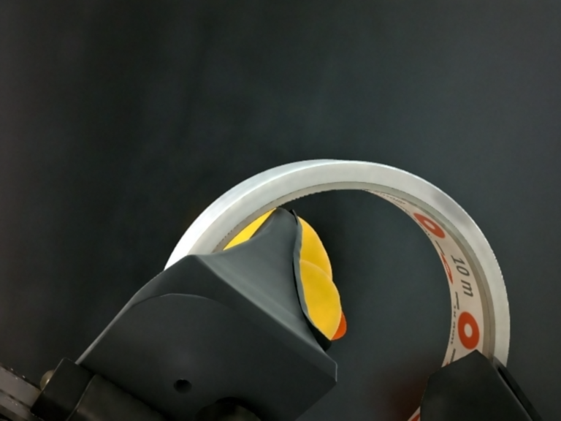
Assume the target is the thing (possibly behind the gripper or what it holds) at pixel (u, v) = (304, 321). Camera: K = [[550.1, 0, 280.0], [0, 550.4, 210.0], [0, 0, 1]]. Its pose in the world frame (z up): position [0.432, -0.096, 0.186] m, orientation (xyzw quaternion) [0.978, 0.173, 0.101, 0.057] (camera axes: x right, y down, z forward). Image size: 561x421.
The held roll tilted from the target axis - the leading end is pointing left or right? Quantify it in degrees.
3.2° left
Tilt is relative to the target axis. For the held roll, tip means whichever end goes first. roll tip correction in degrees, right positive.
3.2
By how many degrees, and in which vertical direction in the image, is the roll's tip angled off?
2.1° down
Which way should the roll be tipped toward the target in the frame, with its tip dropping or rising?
rising
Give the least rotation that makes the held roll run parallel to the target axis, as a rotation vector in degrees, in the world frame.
[3, -2, 0]
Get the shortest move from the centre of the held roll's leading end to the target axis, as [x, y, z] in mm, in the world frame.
[-3.3, -1.2, 0.0]
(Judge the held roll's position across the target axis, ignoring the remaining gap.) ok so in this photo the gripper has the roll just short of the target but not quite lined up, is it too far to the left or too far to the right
too far to the right
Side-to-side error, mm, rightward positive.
3.5 mm
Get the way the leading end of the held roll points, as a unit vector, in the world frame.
[-0.04, -0.05, -1.00]
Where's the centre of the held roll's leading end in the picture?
x=322, y=328
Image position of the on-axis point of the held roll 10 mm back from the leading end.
x=334, y=341
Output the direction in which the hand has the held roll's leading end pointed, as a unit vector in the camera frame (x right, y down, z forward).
[-0.23, -0.11, 0.97]
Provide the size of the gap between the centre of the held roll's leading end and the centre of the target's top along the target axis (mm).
6.2
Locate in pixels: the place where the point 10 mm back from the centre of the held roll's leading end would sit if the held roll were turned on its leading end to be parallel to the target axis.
x=332, y=342
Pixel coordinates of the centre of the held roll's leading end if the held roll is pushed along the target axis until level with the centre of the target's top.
x=316, y=320
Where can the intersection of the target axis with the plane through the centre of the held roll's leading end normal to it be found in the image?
x=309, y=329
